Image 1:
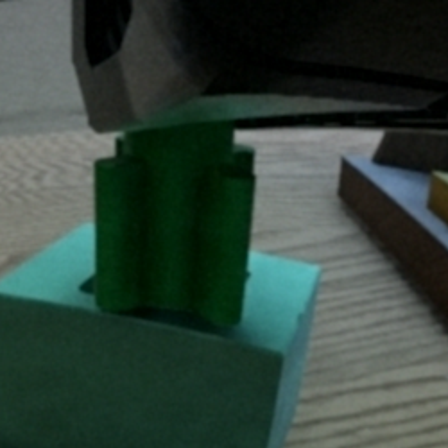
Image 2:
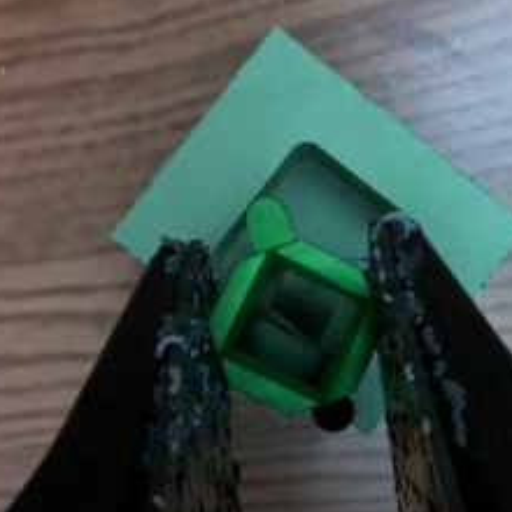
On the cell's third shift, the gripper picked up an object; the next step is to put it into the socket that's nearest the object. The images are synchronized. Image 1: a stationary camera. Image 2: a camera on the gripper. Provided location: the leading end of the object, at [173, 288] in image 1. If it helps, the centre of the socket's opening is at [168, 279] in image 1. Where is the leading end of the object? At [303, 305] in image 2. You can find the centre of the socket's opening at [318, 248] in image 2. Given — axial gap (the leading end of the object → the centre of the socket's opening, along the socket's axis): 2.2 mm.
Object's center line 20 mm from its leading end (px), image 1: [179, 185]
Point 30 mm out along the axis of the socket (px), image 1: [174, 131]
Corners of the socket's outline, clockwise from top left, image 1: [72, 291], [127, 246], [254, 270], [220, 321]
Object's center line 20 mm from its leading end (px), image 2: [300, 312]
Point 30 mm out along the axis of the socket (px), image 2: [321, 237]
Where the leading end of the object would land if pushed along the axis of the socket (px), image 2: [303, 305]
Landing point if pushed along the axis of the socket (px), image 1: [173, 299]
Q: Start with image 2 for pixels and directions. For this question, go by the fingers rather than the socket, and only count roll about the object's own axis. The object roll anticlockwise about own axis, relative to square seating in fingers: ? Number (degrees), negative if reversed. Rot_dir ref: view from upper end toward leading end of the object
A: -32.4
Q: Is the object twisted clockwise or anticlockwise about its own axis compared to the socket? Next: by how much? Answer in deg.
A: 11.8° anticlockwise
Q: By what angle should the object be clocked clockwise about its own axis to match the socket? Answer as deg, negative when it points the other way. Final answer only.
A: 11.8
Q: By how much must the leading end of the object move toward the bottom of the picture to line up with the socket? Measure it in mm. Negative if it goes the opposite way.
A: -10.0
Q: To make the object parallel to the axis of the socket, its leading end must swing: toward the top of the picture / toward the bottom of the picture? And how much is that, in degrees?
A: 1.3° down
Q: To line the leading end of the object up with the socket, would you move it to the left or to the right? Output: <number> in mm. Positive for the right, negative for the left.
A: 2.6
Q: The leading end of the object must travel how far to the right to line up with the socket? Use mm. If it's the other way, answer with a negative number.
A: 2.6
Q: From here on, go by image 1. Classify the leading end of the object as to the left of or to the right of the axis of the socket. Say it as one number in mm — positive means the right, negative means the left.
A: 1.1
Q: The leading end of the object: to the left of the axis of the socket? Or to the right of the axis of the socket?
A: Right
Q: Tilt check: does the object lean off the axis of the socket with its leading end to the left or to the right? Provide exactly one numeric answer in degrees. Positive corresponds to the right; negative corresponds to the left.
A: 0.0
